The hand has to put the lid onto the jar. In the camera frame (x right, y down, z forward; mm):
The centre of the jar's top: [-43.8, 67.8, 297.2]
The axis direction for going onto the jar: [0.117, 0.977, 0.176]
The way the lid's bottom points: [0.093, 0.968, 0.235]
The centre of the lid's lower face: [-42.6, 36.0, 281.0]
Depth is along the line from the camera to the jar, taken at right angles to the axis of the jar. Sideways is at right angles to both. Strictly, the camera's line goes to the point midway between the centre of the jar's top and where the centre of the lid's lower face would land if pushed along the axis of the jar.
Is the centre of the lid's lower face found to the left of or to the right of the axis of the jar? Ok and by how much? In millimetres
right, 3.1 mm

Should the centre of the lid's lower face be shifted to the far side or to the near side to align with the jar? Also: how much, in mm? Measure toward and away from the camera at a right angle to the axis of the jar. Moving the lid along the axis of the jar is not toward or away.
far side, 11.1 mm

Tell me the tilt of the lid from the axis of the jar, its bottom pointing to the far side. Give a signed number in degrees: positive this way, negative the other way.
3.6

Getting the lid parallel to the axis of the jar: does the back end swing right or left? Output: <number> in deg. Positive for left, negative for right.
0.7
